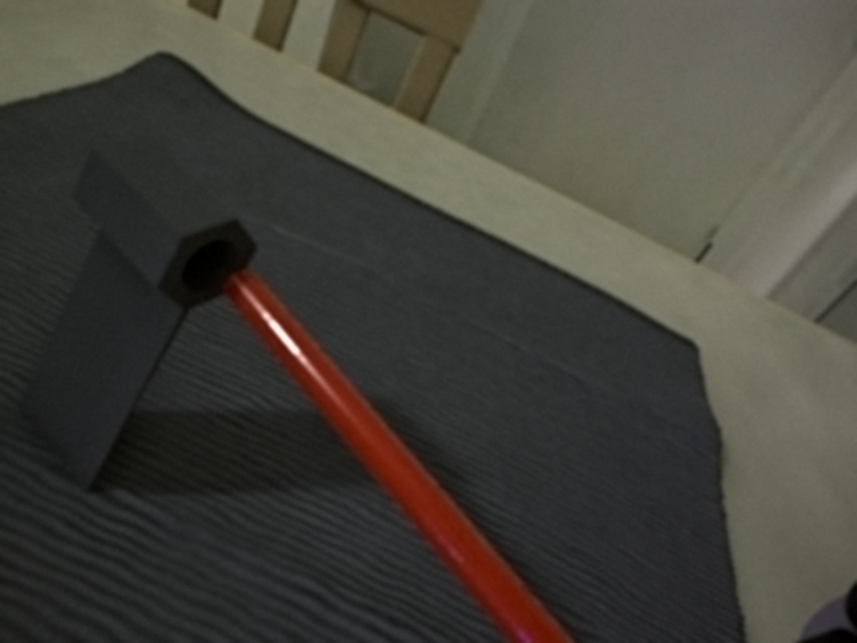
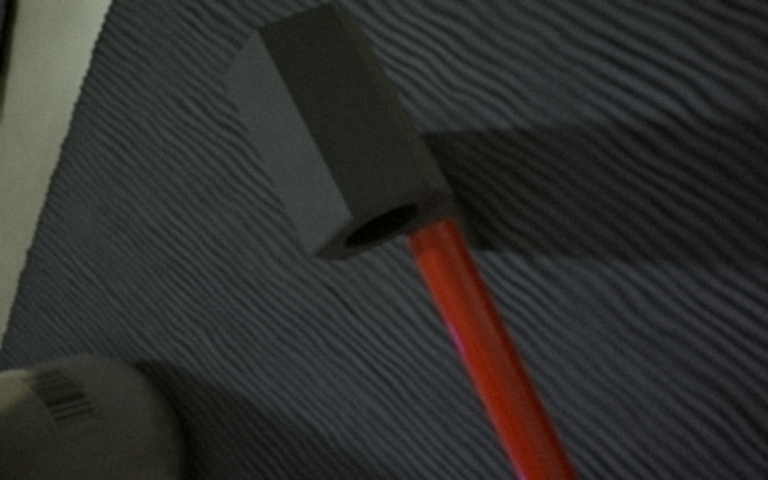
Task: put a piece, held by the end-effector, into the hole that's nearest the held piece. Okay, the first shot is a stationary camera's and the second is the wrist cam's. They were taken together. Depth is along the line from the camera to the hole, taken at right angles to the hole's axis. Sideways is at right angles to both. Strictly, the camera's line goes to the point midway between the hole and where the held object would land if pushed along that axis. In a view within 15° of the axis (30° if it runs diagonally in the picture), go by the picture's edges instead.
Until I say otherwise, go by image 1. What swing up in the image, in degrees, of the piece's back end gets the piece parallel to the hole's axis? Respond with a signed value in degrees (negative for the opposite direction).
5
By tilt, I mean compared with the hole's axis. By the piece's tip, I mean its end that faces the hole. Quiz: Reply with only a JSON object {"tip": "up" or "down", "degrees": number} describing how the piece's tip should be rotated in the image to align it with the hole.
{"tip": "down", "degrees": 5}
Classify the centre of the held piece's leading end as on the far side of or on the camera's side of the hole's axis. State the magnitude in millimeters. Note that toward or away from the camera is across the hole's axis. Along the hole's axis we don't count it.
5.5 mm to the far side
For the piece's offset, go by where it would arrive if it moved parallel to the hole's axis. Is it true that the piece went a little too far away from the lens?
Yes
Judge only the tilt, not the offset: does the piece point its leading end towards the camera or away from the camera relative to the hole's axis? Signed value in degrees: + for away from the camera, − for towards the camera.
1
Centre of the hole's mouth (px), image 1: (210, 266)
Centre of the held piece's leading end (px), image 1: (239, 283)
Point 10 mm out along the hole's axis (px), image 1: (241, 296)
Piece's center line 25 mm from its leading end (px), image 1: (309, 366)
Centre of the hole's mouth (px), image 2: (383, 226)
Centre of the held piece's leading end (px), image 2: (430, 229)
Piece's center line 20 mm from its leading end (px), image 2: (490, 356)
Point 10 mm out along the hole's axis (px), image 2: (414, 286)
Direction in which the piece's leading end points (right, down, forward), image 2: [-0.42, -0.89, 0.16]
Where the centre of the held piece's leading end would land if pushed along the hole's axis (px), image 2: (418, 207)
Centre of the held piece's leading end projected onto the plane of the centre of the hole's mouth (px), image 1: (228, 272)
